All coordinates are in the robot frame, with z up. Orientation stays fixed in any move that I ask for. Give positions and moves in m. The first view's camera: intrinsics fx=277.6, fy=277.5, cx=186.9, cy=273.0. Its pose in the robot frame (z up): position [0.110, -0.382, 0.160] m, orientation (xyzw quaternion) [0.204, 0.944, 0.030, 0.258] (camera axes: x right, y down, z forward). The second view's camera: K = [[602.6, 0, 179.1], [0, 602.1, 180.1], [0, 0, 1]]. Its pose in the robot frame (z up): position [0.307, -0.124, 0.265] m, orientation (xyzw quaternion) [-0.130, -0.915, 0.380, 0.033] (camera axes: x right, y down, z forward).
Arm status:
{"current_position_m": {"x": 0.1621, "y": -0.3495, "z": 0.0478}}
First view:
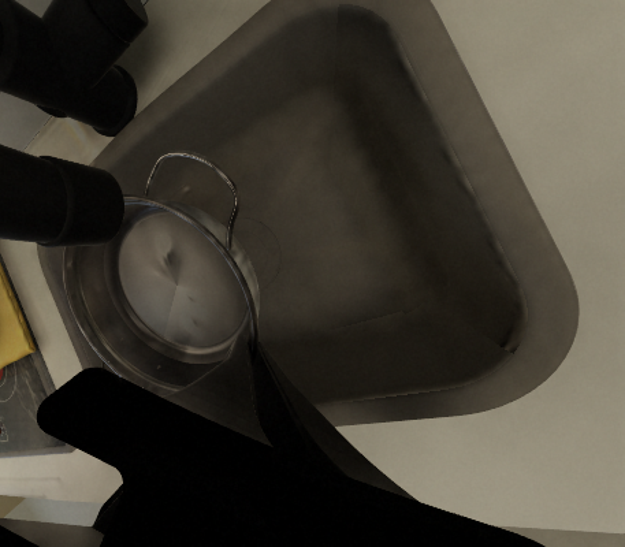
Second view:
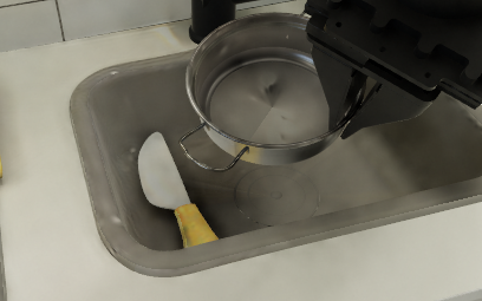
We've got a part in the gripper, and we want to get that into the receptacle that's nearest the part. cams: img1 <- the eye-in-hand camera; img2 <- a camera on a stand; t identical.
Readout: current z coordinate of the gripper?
0.0478
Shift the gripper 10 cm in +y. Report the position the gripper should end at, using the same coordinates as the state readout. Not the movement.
{"x": 0.1621, "y": -0.2495, "z": 0.0478}
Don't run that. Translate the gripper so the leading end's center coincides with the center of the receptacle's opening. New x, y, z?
{"x": 0.1557, "y": -0.3517, "z": 0.0388}
